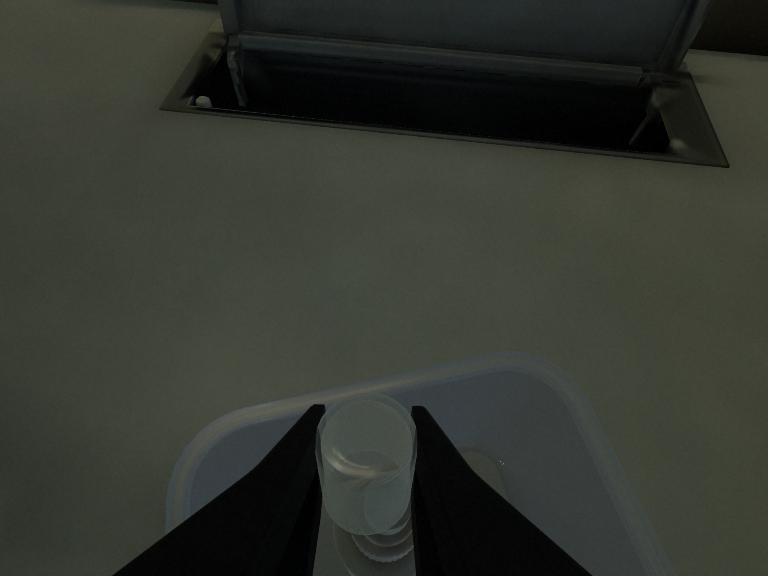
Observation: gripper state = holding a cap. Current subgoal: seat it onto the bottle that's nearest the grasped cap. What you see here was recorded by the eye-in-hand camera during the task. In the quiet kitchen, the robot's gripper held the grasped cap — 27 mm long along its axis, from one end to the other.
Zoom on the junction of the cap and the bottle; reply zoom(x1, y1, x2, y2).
zoom(260, 406, 430, 576)
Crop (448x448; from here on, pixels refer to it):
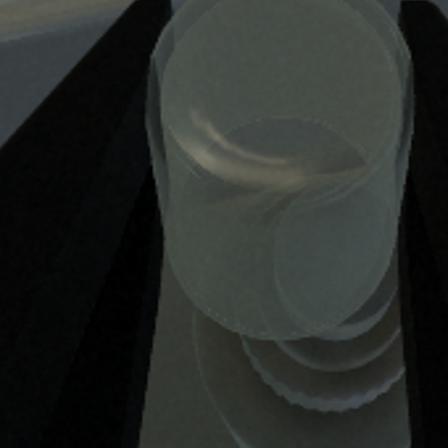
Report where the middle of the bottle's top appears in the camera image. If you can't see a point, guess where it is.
(339, 249)
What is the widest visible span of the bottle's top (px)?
144 px
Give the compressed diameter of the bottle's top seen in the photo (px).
131 px
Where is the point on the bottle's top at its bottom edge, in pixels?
(339, 323)
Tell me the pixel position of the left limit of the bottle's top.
(272, 248)
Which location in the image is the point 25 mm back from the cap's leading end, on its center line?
(281, 86)
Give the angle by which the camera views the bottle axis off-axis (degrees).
10 degrees
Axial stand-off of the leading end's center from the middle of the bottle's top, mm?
Unclear from nearly end-on: about 11 to 26 mm. A side view would help.
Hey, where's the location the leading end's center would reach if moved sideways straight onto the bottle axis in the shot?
(344, 220)
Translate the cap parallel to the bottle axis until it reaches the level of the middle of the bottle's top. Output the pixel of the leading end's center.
(281, 246)
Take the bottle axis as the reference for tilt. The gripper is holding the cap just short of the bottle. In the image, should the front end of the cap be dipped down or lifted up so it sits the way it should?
up
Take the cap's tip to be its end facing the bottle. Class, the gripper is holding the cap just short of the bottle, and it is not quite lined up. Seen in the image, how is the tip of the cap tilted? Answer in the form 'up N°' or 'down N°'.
down 11°
